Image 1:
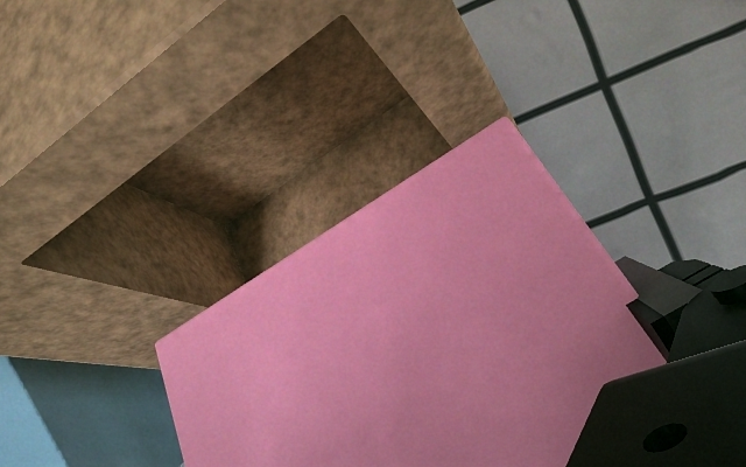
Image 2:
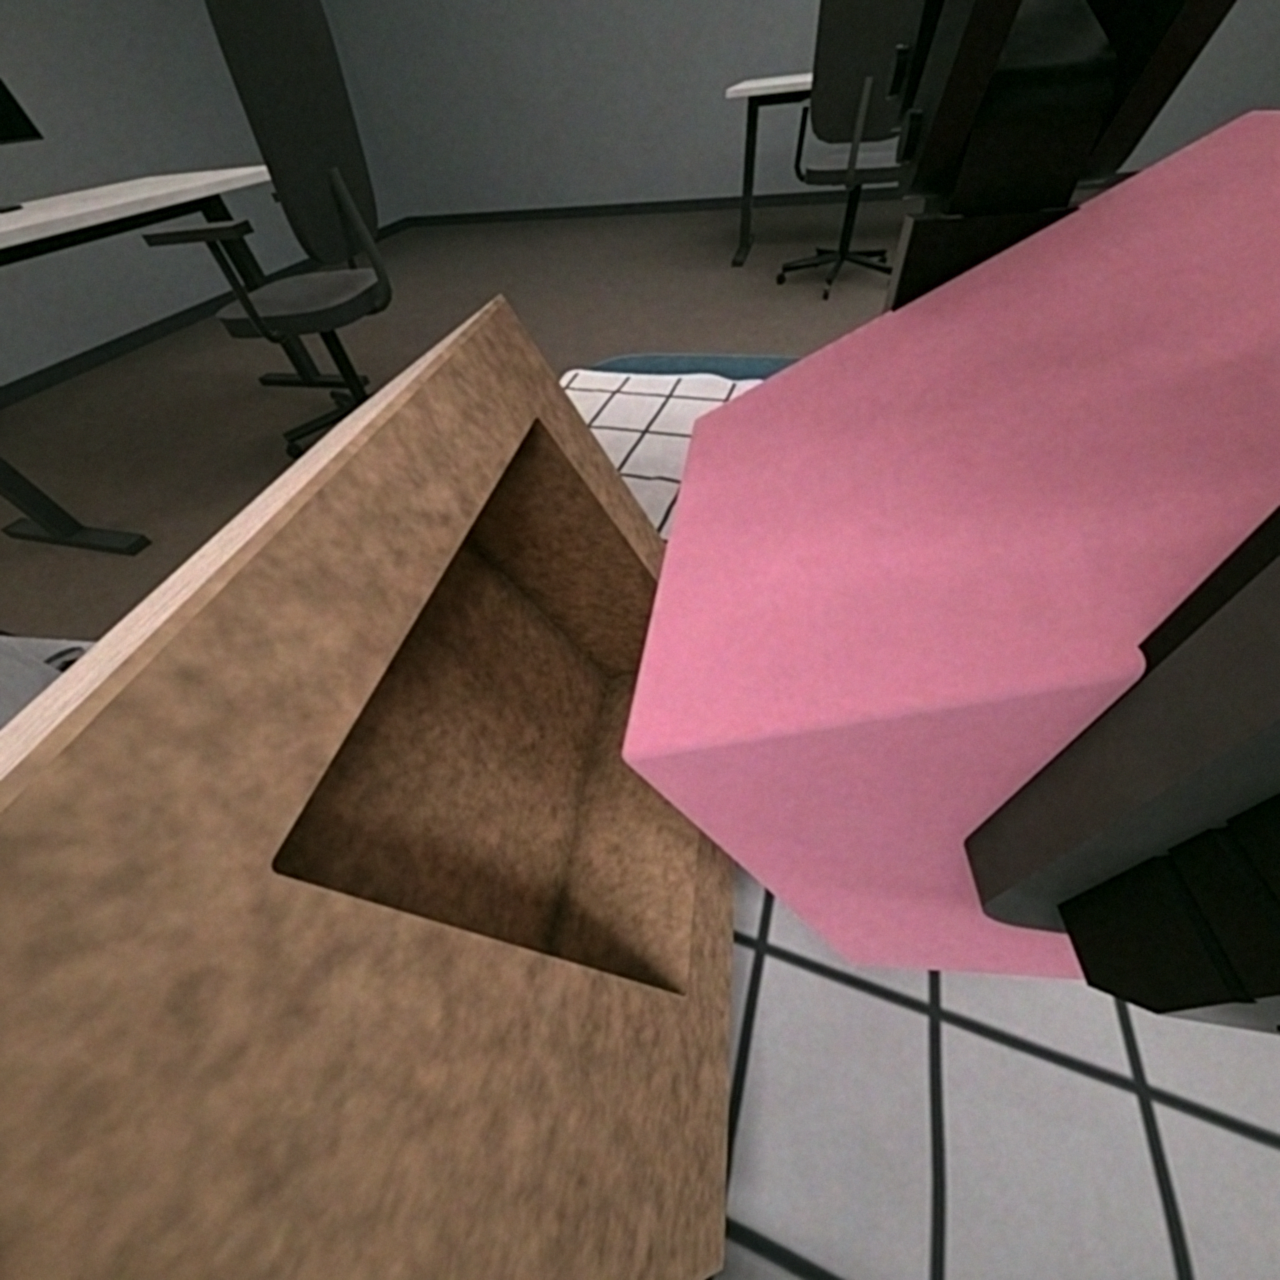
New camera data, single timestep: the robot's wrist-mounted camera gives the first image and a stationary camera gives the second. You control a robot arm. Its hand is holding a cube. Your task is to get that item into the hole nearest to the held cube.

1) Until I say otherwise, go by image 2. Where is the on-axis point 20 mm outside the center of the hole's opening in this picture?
[724, 685]

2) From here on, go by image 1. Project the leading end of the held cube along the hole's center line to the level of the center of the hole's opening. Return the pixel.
[355, 207]

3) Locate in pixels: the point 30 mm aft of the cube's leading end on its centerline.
[460, 420]

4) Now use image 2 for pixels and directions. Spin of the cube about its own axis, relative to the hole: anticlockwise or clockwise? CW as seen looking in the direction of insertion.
Clockwise

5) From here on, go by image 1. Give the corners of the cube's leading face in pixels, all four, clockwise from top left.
[151, 342], [505, 112], [560, 251], [333, 386]

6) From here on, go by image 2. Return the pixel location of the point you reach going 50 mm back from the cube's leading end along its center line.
[1155, 589]

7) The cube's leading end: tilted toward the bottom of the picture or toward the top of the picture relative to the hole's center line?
Down

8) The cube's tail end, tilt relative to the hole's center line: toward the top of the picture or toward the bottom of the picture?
Up

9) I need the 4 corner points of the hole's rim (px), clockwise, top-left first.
[537, 415], [712, 658], [686, 997], [265, 870]

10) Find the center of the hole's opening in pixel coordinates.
[611, 705]

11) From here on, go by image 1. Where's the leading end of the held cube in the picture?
[394, 288]

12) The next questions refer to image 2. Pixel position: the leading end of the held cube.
[767, 679]

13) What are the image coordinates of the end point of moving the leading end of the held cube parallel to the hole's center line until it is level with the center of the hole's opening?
[660, 698]

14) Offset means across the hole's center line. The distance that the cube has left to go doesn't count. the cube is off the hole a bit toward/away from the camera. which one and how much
away, 17.2 mm

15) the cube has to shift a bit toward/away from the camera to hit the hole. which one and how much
toward, 17.2 mm

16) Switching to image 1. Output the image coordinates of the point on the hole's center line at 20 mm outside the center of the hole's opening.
[321, 294]

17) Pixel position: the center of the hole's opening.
[287, 213]

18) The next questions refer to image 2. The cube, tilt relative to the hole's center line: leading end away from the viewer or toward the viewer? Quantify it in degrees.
Away, 1°

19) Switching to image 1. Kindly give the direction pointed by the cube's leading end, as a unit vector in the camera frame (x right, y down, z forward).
[-0.40, -0.78, 0.48]
